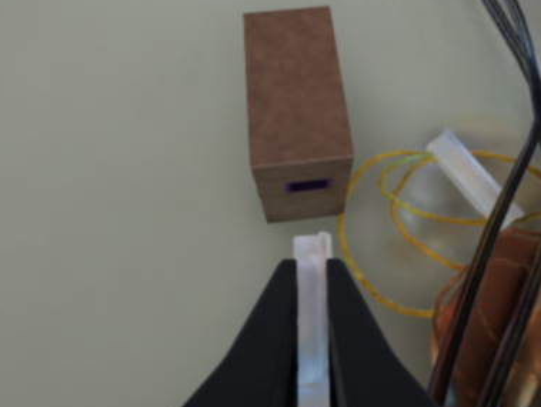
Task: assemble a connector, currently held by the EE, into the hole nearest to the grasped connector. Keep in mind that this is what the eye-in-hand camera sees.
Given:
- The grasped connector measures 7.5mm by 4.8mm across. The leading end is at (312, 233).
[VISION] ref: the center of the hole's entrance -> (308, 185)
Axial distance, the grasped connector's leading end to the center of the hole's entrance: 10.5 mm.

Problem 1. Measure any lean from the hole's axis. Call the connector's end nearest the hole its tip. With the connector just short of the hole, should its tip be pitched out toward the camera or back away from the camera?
Back away from the camera
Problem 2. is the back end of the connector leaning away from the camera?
yes
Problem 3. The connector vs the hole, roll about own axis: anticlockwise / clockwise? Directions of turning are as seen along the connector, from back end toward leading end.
Anticlockwise
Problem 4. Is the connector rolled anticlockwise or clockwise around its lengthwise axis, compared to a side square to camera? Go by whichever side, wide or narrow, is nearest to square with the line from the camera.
Anticlockwise
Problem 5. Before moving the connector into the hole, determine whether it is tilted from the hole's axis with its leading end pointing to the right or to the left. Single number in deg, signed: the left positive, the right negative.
-5
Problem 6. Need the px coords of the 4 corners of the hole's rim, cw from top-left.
(289, 183), (327, 179), (327, 187), (290, 191)
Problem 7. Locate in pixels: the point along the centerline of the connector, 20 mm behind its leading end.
(313, 341)
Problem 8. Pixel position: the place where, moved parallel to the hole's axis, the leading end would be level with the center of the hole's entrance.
(306, 186)
